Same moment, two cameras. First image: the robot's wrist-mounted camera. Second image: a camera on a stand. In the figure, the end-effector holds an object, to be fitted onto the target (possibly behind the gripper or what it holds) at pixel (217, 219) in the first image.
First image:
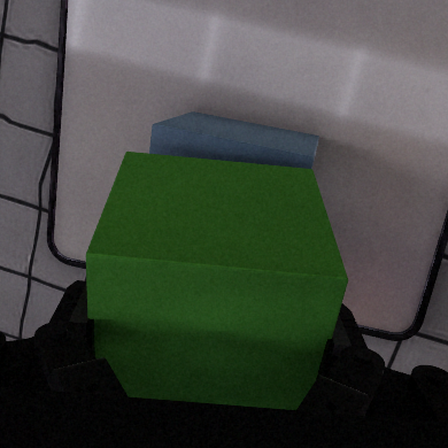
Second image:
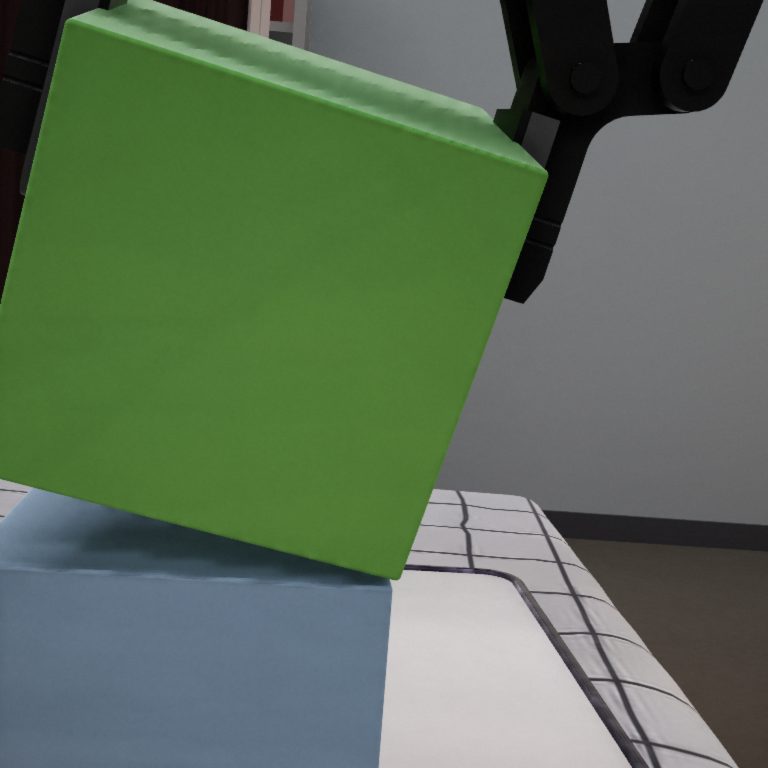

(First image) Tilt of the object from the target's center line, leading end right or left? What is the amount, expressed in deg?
Left, 10 deg
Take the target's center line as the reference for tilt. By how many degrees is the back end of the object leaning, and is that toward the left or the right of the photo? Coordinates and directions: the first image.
10°, toward the right.
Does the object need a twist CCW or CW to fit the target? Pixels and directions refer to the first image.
It needs a 3° twist CW.
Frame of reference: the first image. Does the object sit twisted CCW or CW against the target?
It sits twisted 3° CCW.
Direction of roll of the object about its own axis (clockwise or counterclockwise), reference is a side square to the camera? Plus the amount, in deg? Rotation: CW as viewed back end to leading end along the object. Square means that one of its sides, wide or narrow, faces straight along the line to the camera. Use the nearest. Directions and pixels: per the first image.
Clockwise, 3 deg
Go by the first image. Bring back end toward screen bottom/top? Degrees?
Toward screen top, 14°
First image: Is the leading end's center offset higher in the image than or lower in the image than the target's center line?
Lower
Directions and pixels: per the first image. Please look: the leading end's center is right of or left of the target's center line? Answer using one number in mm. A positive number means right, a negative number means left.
0.4
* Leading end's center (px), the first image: (211, 237)
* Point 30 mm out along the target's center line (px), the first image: (202, 239)
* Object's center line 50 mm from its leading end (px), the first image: (208, 316)
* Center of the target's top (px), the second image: (194, 518)
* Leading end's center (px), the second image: (203, 444)
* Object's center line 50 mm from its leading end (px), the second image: (279, 189)
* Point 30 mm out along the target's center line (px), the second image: (204, 362)
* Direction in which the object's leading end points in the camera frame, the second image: [-0.31, 0.90, 0.31]
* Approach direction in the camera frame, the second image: [-0.08, 0.99, 0.12]
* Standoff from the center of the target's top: 15.0 mm
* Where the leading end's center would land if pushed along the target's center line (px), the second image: (198, 523)
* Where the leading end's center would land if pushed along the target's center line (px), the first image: (218, 227)
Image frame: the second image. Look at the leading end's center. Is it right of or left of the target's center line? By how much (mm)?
Right, 0.8 mm
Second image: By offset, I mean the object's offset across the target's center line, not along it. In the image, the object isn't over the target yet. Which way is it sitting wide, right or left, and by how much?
Right, 0.8 mm
